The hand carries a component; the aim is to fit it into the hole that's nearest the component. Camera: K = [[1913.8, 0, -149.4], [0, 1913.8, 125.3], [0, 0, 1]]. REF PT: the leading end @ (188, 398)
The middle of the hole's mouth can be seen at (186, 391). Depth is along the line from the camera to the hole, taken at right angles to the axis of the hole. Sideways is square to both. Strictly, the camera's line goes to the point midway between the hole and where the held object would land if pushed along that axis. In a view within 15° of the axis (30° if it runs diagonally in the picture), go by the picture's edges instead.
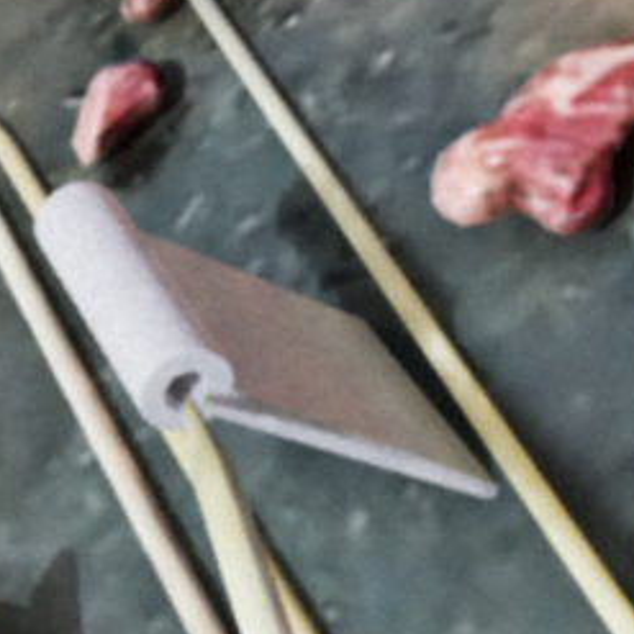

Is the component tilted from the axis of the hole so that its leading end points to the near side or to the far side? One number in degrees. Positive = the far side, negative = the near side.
14

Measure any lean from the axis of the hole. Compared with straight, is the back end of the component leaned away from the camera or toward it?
Toward the camera
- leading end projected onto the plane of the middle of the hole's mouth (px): (184, 392)

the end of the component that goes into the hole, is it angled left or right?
right

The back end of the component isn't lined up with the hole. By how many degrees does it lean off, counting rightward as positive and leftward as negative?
-7°
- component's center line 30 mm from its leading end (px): (238, 549)
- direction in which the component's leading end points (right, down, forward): [-0.01, -0.37, 0.93]
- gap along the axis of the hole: 1.2 mm
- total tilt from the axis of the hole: 16°
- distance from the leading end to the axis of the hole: 0.3 mm
